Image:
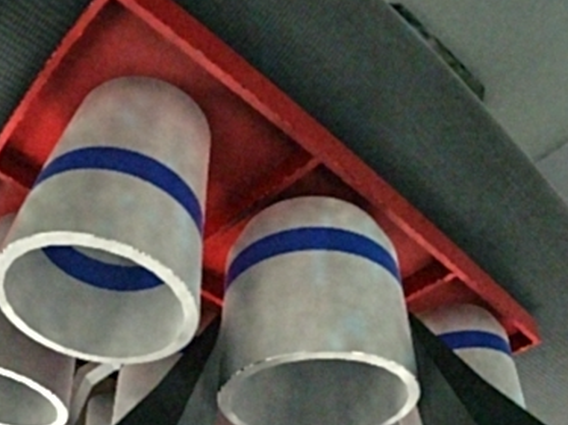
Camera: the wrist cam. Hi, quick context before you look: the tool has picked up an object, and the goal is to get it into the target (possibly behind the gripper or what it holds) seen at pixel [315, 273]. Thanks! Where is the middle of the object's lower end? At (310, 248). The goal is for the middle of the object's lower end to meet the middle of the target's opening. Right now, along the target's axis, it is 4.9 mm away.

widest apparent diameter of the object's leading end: 145 px
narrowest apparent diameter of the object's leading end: 98 px
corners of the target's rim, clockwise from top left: (172, 273), (321, 161), (454, 272), (311, 348)
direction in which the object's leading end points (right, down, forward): [-0.10, -0.76, 0.64]
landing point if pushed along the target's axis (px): (310, 238)
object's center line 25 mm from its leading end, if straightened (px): (313, 309)
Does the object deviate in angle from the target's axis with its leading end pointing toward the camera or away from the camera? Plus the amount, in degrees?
away, 1 degree
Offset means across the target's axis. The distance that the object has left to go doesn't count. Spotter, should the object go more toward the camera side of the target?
No
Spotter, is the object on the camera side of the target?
Yes
